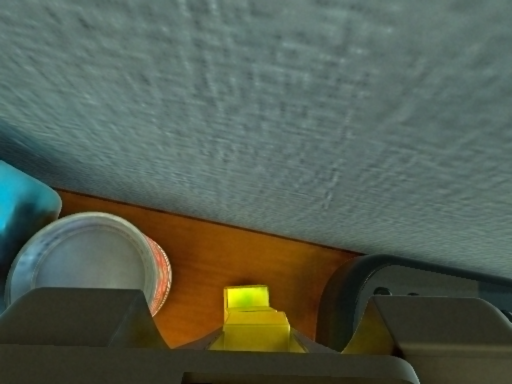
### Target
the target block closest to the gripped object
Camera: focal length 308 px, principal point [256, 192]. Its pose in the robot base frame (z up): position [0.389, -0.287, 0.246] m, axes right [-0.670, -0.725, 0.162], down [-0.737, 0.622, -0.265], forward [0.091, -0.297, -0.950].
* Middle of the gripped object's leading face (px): [257, 340]
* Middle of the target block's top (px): [253, 339]
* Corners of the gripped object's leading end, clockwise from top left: [229, 311], [285, 311], [286, 370], [228, 370]
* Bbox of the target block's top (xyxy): [227, 308, 280, 373]
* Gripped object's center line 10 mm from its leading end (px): [257, 346]
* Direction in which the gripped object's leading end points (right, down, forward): [0.01, 0.19, 0.98]
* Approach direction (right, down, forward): [-0.16, 0.27, 0.95]
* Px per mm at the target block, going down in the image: 1.9
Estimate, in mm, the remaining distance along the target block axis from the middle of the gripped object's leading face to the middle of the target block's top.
Can't tell exactly from nearly end-on: roughly 8 to 28 mm. A look from the side would settle it.
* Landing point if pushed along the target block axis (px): [253, 335]
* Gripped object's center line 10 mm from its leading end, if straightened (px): [260, 344]
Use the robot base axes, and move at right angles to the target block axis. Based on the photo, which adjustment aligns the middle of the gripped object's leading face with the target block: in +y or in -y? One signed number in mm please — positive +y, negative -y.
1.3
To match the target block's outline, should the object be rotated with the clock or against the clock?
against
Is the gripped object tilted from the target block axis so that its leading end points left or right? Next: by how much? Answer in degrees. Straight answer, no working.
10° right
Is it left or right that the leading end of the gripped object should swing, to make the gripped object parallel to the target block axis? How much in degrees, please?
10° left
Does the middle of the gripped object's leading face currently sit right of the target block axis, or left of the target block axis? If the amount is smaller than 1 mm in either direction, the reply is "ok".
ok
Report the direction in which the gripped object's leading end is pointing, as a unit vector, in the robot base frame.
[-0.06, -0.19, -0.98]
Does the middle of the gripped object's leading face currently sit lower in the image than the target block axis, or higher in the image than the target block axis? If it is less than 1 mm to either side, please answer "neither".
Higher
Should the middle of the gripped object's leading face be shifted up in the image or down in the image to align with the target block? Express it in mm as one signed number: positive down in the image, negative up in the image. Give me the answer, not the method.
2.3
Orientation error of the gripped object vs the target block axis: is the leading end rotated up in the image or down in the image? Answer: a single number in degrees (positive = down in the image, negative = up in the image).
-5
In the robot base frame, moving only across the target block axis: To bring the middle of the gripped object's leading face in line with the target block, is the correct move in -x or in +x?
-x
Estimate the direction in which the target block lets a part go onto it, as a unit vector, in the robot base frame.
[0.00, 0.00, -1.00]
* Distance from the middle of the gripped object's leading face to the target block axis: 2.3 mm
